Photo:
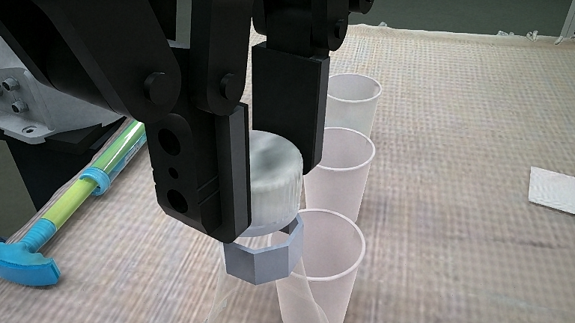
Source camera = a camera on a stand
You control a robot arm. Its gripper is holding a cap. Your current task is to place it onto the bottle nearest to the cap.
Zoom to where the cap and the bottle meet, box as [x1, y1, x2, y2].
[160, 123, 360, 323]
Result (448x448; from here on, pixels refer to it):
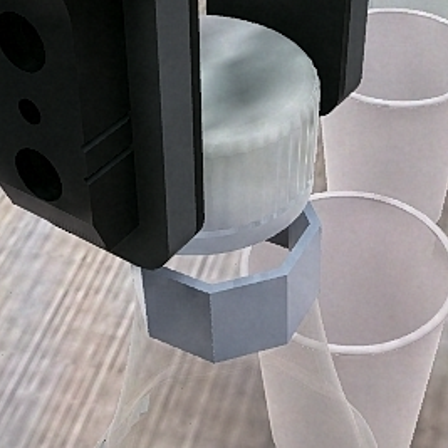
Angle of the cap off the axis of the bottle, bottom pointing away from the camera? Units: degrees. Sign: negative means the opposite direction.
-3.0
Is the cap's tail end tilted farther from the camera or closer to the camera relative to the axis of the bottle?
farther
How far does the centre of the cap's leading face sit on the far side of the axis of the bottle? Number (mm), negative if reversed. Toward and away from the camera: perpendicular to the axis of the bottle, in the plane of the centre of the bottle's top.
4.6
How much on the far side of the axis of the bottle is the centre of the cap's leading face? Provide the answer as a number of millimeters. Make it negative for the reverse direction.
4.6
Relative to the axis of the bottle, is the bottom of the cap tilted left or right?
left
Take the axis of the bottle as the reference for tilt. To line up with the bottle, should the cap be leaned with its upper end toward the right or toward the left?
Its upper end should be leaned toward the left.
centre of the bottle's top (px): (221, 219)
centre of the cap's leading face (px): (196, 176)
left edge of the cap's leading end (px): (78, 180)
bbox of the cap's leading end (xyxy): [78, 111, 313, 256]
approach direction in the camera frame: [0.00, 0.80, 0.59]
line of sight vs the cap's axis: 51.7°
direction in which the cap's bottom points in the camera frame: [-0.04, 0.84, 0.55]
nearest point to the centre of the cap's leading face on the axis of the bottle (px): (220, 198)
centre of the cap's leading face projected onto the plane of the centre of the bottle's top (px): (198, 197)
